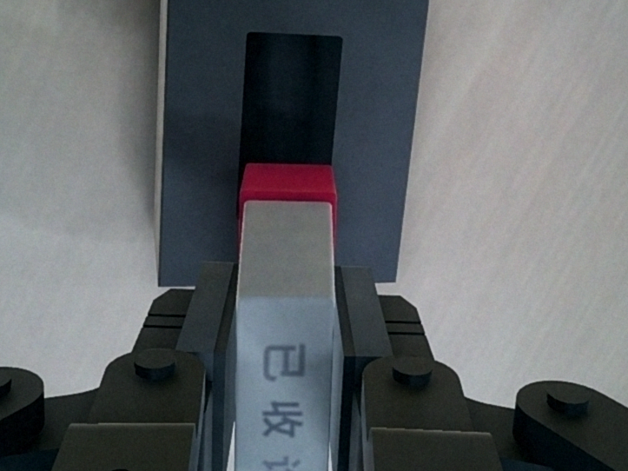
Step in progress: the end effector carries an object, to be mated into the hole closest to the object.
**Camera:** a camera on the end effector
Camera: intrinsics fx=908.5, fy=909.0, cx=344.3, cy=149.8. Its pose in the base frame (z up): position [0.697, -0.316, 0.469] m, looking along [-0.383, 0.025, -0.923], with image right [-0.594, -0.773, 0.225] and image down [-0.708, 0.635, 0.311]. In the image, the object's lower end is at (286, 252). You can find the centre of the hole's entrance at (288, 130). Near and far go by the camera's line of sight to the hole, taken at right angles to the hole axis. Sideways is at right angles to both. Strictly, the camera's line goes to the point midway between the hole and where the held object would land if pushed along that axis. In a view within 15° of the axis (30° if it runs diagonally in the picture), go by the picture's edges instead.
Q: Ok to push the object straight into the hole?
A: Not yet. Tilt the object's back end 7 degrees right and 9 degrees farther from the camera, pivoting on its leading end. Roll it 2 degrees clockwise, as seen from its back end. Move the object 1.1 cm right and 2.1 cm closer to the camera. Then slide it straight in.

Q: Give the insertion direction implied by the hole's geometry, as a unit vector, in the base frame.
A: [0.00, 0.00, -1.00]

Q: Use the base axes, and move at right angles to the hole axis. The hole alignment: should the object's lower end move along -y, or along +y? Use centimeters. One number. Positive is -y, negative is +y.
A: 1.6

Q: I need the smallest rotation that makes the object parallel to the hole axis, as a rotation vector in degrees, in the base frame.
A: [5, -10, 0]

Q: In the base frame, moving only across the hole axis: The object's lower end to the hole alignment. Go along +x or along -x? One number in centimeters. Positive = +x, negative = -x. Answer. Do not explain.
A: 1.8

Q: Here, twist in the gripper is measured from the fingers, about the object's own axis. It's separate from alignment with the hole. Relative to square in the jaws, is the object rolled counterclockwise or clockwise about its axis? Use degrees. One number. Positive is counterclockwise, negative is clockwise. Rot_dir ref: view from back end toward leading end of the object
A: 1

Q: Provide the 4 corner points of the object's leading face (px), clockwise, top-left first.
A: (245, 162), (332, 164), (325, 337), (243, 336)

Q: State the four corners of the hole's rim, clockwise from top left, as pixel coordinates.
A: (246, 31), (343, 36), (326, 220), (235, 220)

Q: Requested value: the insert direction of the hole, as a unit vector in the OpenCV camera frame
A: [-0.23, -0.31, 0.92]

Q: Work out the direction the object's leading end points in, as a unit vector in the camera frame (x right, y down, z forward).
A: [-0.05, -0.23, 0.97]

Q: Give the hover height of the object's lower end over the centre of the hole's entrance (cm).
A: 0.7 cm

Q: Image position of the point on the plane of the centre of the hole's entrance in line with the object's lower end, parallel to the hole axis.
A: (281, 238)

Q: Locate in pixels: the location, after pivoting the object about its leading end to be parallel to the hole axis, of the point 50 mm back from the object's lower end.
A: (340, 386)
